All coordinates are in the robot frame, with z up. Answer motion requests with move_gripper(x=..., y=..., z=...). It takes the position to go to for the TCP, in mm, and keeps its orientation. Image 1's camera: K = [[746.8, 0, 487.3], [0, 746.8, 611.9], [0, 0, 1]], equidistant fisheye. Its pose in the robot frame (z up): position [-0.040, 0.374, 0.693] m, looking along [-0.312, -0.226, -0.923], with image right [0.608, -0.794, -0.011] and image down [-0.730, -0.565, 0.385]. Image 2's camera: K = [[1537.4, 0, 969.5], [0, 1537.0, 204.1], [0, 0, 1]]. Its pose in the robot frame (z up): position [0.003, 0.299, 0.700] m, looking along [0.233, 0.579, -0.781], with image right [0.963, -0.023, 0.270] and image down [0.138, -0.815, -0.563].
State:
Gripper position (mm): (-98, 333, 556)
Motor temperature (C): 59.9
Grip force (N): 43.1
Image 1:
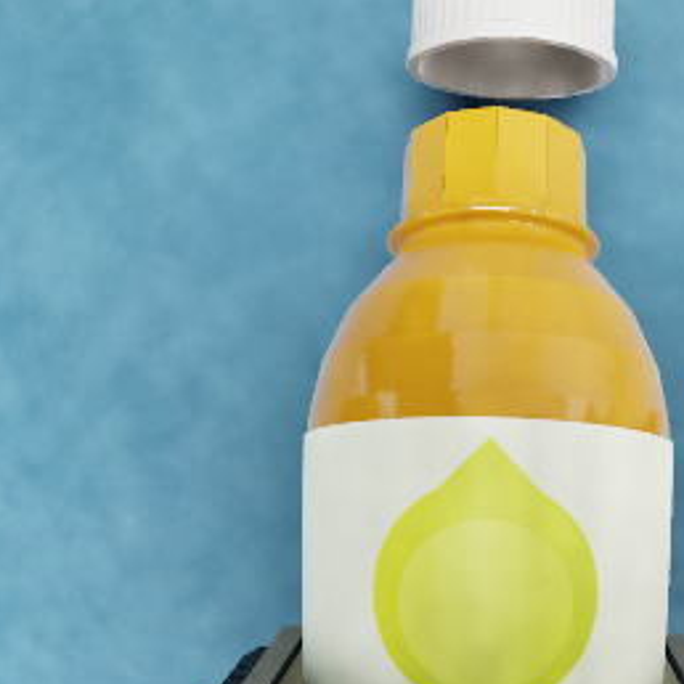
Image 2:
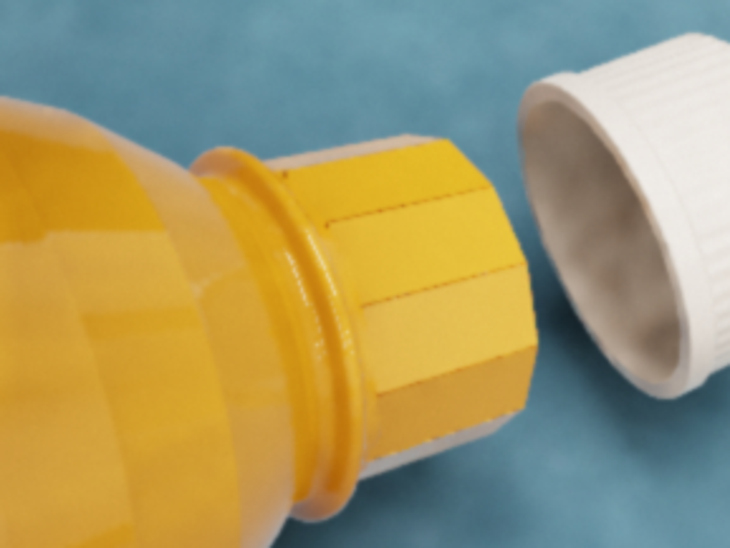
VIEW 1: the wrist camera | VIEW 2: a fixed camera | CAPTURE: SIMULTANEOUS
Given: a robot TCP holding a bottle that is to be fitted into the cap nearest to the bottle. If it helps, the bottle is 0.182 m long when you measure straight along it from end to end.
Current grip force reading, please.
43.1 N

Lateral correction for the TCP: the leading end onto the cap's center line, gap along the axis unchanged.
move_gripper(x=-96, y=331, z=556)

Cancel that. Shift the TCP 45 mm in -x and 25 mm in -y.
move_gripper(x=-143, y=308, z=556)
